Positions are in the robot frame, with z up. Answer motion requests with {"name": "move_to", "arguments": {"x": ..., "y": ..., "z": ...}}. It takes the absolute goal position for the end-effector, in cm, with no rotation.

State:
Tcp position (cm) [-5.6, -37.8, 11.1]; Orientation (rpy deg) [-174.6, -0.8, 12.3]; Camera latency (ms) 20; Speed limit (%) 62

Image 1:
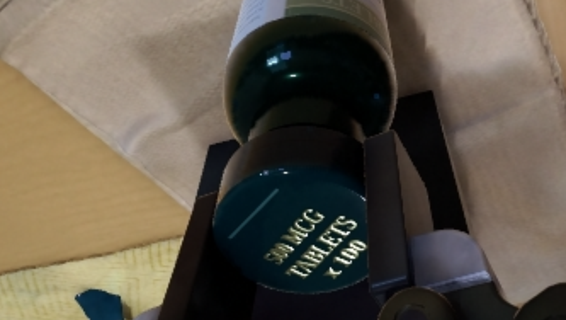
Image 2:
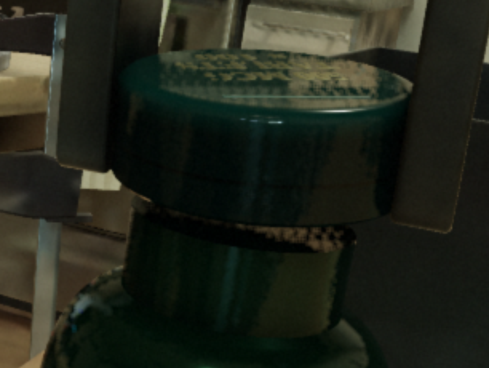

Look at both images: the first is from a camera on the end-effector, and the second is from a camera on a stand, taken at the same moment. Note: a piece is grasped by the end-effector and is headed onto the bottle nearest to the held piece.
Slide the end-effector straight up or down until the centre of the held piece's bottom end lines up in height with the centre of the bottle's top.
{"name": "move_to", "arguments": {"x": -5.6, "y": -37.8, "z": 10.6}}
